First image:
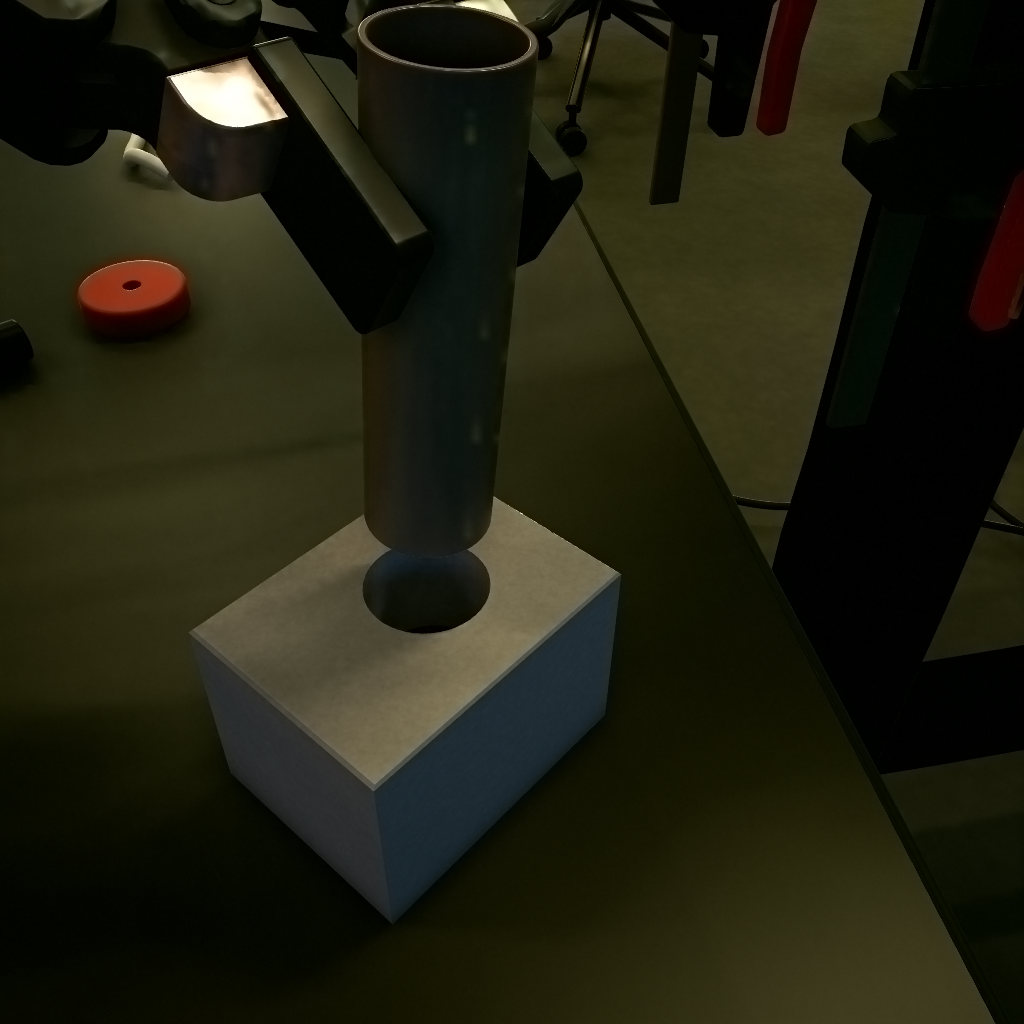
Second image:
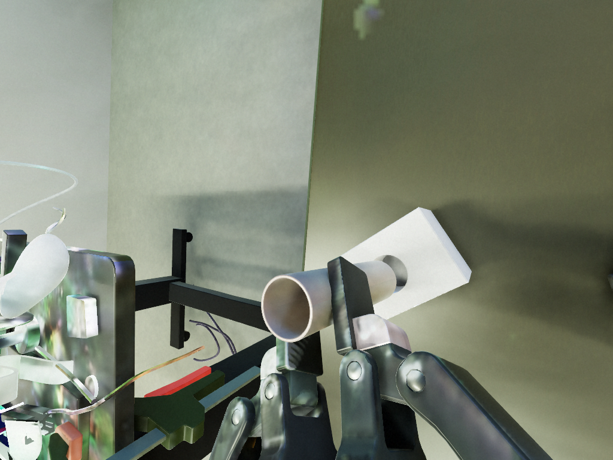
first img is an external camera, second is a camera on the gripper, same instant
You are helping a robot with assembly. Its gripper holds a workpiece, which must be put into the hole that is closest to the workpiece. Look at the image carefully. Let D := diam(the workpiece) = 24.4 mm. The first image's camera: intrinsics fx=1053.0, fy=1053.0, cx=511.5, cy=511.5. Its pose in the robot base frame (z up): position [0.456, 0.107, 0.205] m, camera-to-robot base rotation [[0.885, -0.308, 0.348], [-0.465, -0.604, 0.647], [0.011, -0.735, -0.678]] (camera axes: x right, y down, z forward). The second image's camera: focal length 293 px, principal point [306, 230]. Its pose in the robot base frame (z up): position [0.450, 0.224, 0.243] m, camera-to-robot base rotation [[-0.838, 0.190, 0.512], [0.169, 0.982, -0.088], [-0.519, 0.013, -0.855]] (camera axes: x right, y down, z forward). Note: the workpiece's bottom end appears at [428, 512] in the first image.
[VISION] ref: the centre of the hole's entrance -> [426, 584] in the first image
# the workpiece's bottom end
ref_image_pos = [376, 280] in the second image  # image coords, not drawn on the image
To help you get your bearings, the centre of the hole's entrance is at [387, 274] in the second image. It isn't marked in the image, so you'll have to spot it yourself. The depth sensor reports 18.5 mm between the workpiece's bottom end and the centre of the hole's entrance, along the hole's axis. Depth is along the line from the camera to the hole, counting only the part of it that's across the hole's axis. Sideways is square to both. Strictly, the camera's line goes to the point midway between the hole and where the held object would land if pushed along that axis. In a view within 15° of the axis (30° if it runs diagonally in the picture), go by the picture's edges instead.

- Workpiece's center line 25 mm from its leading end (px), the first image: [432, 410]
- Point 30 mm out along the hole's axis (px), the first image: [419, 472]
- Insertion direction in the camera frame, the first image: [-0.01, 0.73, 0.68]
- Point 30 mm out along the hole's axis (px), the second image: [373, 281]
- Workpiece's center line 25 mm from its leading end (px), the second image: [359, 285]
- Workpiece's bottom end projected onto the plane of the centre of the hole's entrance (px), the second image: [385, 275]
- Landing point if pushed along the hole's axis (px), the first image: [432, 579]
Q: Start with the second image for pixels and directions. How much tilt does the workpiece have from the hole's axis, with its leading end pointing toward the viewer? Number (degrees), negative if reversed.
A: 2
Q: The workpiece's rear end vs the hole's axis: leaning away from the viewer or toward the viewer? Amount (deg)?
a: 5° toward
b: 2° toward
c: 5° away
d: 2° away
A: d
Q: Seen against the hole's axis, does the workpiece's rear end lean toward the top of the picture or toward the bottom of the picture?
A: Up
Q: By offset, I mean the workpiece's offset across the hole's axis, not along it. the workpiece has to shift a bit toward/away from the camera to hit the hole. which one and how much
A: toward, 2 mm
